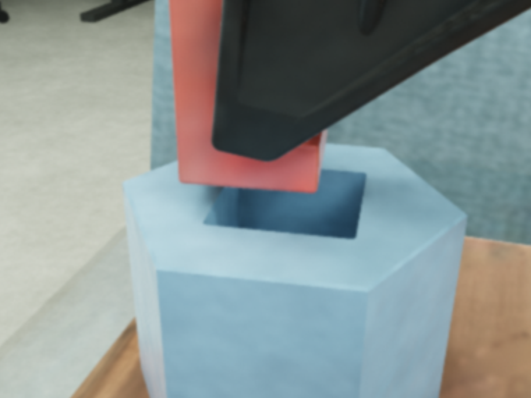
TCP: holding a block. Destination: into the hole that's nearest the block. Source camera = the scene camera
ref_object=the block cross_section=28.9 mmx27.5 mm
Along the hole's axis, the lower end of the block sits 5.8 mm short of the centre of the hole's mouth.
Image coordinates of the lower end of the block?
(258, 160)

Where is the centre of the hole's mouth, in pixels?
(291, 196)

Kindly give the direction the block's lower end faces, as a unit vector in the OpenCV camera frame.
[-0.05, 0.88, 0.48]

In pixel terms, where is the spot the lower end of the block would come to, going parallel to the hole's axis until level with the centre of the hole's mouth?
(258, 185)

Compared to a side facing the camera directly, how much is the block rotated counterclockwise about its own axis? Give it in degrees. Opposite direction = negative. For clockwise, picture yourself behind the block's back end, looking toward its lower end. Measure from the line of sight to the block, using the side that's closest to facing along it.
-8.7

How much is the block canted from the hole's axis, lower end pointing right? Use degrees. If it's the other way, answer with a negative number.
-0.2

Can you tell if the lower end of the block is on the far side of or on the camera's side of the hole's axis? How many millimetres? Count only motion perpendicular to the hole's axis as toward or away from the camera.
Far side, 5.3 mm

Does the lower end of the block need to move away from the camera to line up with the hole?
No

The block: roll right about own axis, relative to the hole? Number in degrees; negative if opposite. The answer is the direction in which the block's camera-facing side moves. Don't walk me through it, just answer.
2.9

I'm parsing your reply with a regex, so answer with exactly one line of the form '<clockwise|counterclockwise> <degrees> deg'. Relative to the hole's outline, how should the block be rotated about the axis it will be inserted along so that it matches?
clockwise 2.9 deg

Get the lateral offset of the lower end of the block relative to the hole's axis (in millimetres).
8.9 mm
